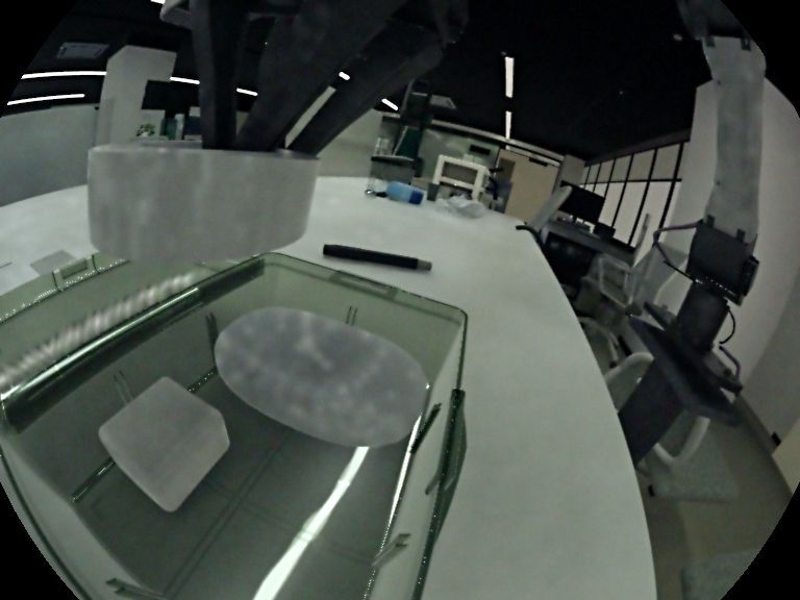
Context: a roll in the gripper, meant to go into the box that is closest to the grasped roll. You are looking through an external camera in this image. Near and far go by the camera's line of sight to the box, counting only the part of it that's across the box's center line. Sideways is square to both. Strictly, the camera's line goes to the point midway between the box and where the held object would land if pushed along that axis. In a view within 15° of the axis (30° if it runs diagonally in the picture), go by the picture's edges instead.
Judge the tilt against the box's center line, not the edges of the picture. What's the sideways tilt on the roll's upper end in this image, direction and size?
Right, 2°

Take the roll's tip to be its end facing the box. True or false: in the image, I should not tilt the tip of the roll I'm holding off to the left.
True

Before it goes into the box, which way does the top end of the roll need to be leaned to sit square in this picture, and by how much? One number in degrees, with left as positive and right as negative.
2°

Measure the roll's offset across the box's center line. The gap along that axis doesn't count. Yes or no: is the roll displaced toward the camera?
No

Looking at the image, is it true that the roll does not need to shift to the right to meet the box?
No

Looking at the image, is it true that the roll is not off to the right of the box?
Yes

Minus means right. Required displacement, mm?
-18.4 mm

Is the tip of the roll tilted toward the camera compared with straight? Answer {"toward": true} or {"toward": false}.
{"toward": false}

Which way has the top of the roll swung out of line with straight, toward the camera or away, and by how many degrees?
Toward the camera, 2°
